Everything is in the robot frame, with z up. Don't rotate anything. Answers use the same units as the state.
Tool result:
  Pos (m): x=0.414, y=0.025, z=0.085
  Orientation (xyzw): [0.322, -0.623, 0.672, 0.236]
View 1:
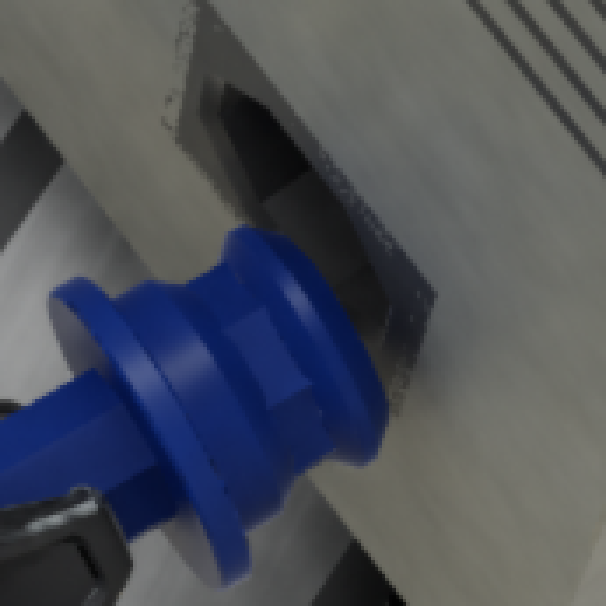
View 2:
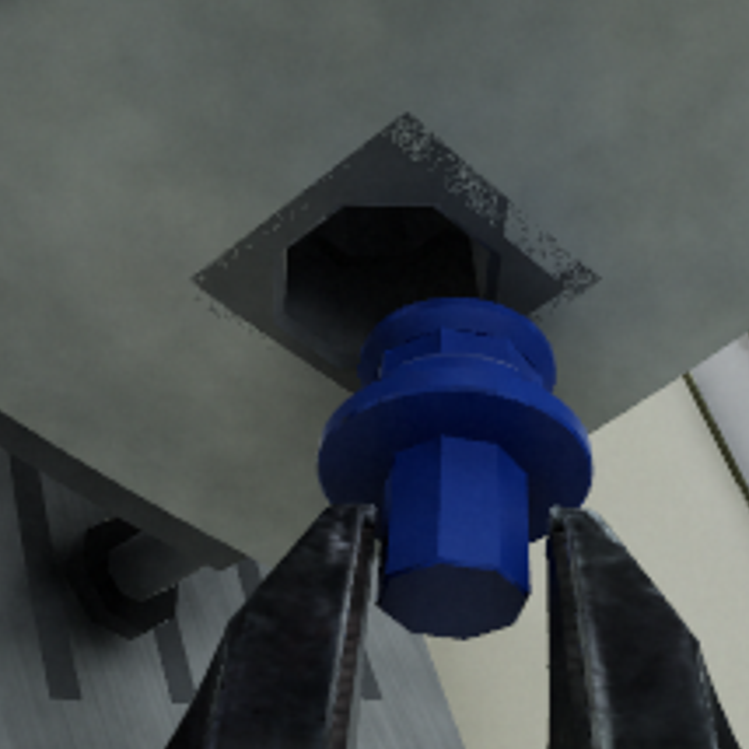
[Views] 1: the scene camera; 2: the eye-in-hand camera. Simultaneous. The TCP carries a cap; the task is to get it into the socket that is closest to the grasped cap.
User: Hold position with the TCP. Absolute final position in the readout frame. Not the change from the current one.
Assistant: x=0.414, y=0.025, z=0.085
